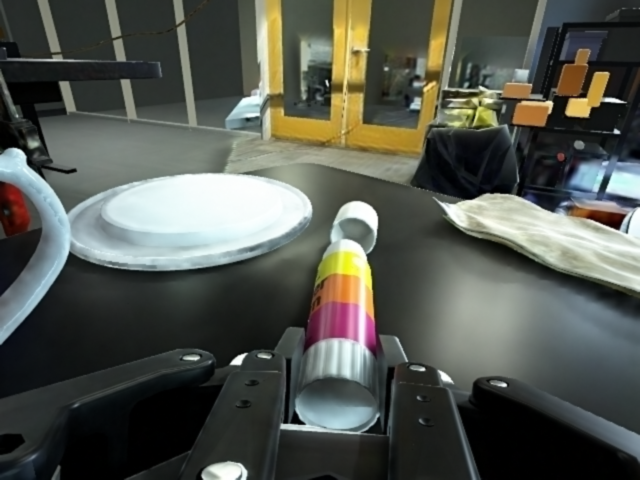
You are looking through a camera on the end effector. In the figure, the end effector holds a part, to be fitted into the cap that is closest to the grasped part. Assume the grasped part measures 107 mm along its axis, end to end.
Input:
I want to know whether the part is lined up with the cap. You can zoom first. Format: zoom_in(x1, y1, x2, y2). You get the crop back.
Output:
zoom_in(260, 180, 460, 380)
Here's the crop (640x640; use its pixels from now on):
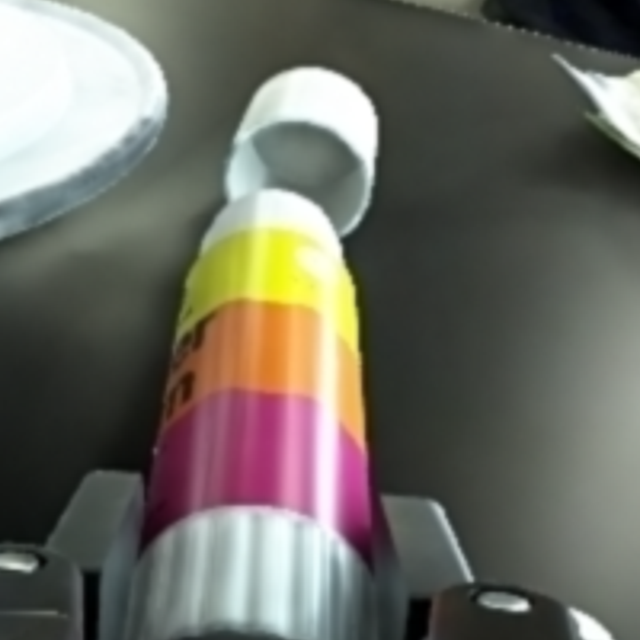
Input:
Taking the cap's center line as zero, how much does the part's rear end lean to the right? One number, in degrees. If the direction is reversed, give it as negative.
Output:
6.0
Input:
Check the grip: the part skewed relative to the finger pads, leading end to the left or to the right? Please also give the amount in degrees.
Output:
right, 0.2°
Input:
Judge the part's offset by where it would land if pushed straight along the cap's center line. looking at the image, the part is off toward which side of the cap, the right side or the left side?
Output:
the left side
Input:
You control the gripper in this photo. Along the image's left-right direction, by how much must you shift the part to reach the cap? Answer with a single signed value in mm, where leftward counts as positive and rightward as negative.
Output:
-1 mm
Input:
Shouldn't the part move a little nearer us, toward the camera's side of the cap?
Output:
Yes
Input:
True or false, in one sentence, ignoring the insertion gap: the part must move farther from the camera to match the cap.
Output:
False, it must not move farther from the camera.
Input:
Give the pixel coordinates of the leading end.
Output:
(271, 245)
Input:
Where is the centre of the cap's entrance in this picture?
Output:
(295, 184)
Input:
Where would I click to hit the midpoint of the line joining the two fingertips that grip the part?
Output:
(254, 568)
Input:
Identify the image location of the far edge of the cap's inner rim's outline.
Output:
(279, 242)
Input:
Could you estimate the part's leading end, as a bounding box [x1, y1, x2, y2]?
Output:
[208, 188, 335, 300]
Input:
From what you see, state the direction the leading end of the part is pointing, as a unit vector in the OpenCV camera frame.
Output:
[0.09, -0.44, 0.89]
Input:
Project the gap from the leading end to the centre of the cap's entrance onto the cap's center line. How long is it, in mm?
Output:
24 mm
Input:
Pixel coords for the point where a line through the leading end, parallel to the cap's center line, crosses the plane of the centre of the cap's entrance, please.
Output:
(287, 190)
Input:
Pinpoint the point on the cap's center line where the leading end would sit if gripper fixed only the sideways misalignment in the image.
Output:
(281, 239)
